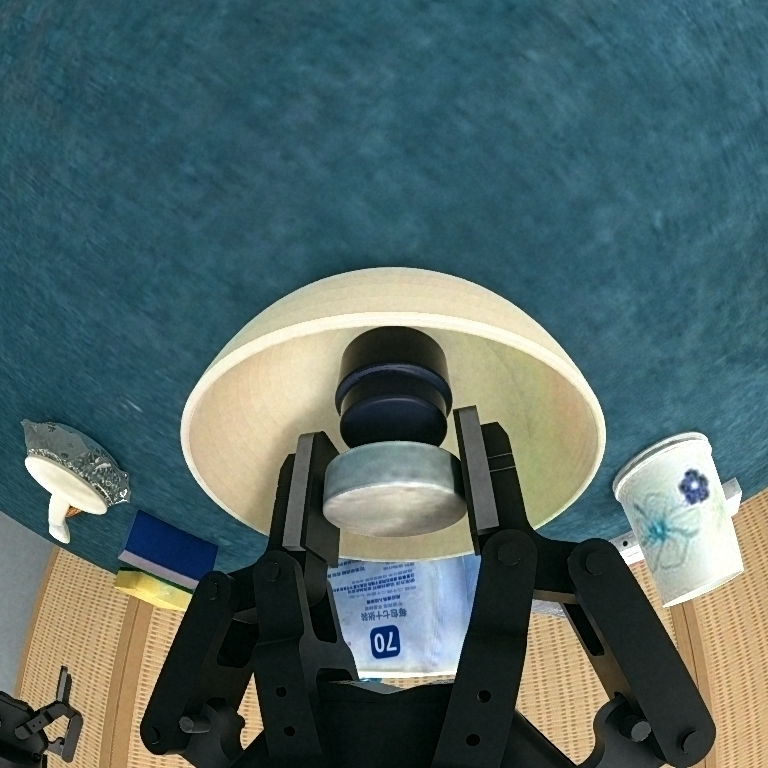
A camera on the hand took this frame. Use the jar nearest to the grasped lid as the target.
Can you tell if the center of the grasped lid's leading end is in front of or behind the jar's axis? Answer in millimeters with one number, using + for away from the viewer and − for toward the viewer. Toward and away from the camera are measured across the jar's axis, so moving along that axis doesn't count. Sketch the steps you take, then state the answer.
Leading end at [394, 476], jar at [393, 435]
Gap along the axis ≈ 15.3 mm
Pushed straight on, it lands at [395, 434]
Its miss has a component of 0.7 px toward the viewer
Scale that way ≈ 1.93 px/mm
Offset = 0.7 / 1.93 = 0.4 mm
So: -0.4
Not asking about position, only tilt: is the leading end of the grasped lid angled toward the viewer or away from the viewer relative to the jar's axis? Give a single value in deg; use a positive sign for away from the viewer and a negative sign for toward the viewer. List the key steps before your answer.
Leading end at [394, 476]
10 mm back along its center line: [395, 508]
If it were straight, that would be at [394, 507]
The difference has a component of 1.2 px away from the viewer
At about 1.6 px/mm, that's 1.2 / 1.6 = 0.7 mm
Its rear end leans asin(0.7 / 10) = 4° that way, so its leading end points toward the viewer
So: -4
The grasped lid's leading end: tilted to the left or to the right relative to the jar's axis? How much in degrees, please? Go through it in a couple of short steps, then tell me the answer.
Leading end at [394, 476]
10 mm back along its center line: [395, 508]
If it were straight, that would be at [394, 507]
The difference has a component of 1.1 px to the right
At about 3.63 px/mm, that's 1.1 / 3.63 = 0.3 mm
Its rear end leans asin(0.3 / 10) = 2° that way, so its leading end points to the left
So: 2° left
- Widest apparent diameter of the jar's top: 107 px
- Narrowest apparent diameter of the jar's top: 65 px
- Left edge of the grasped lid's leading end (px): [326, 476]
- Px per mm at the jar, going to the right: 3.2
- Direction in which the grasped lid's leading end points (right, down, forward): [-0.01, -0.75, 0.66]
